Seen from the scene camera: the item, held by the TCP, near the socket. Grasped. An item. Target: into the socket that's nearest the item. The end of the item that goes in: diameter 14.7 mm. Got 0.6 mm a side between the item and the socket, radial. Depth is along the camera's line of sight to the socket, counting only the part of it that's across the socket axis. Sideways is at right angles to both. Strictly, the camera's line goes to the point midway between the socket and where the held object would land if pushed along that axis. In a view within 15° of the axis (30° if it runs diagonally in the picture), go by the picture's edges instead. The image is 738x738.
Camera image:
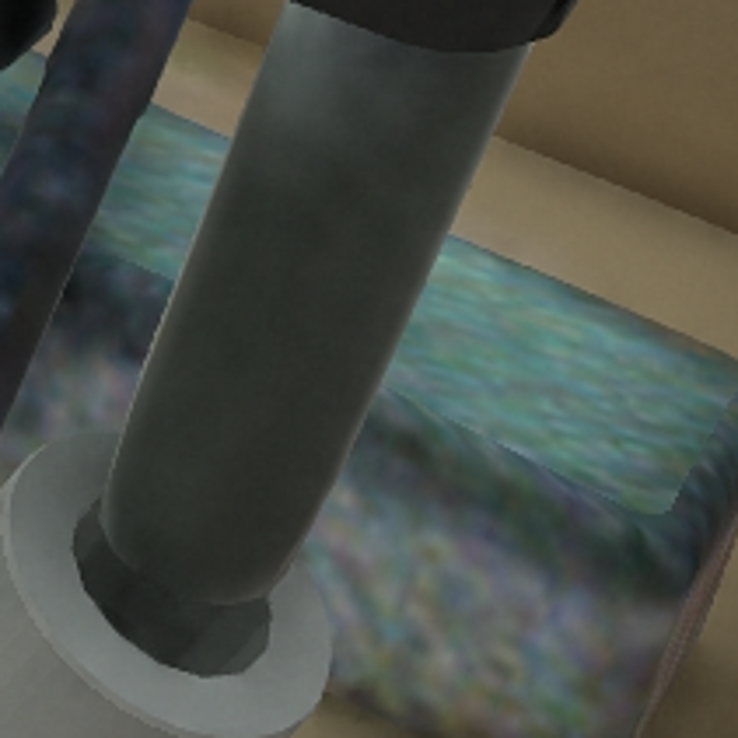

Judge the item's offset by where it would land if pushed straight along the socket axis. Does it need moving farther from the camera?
No.

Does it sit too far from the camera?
Yes.

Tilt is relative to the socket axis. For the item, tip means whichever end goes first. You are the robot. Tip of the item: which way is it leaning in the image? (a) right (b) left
a
